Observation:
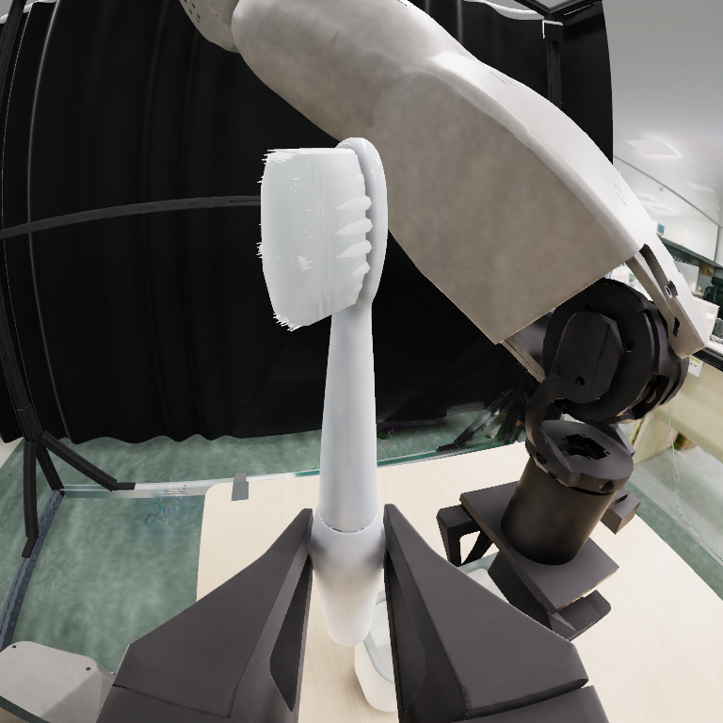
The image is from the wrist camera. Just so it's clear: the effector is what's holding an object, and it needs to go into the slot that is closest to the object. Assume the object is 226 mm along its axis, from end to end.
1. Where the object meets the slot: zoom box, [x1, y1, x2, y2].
[240, 430, 530, 720]
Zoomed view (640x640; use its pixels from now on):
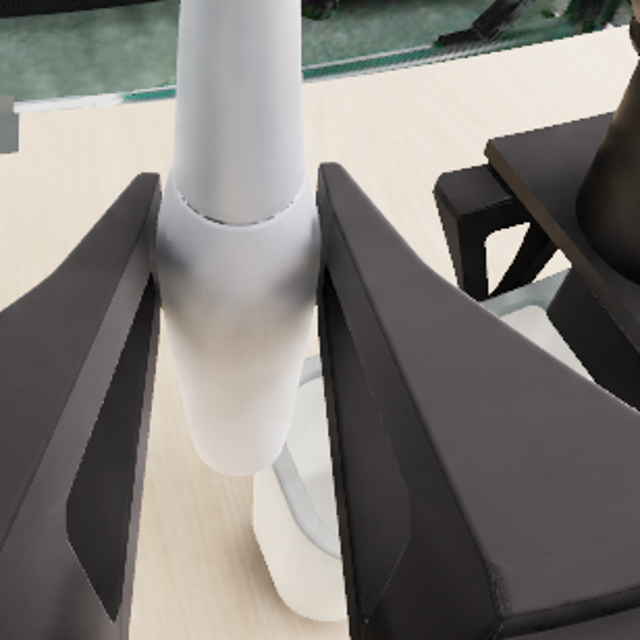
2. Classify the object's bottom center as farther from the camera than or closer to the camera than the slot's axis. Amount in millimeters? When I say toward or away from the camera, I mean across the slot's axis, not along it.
closer, 9.0 mm
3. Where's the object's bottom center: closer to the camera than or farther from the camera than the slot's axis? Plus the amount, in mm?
closer, 9.0 mm
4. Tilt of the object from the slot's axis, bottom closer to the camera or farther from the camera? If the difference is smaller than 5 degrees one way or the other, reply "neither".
farther
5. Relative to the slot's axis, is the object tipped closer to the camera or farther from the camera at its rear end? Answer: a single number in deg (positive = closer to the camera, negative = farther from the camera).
12
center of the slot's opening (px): (344, 457)
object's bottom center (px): (238, 436)
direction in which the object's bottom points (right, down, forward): [-0.03, 0.82, 0.57]
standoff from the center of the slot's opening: 23.2 mm
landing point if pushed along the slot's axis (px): (236, 466)
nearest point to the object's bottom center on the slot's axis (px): (354, 426)
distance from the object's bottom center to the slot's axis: 31.4 mm
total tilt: 12 degrees
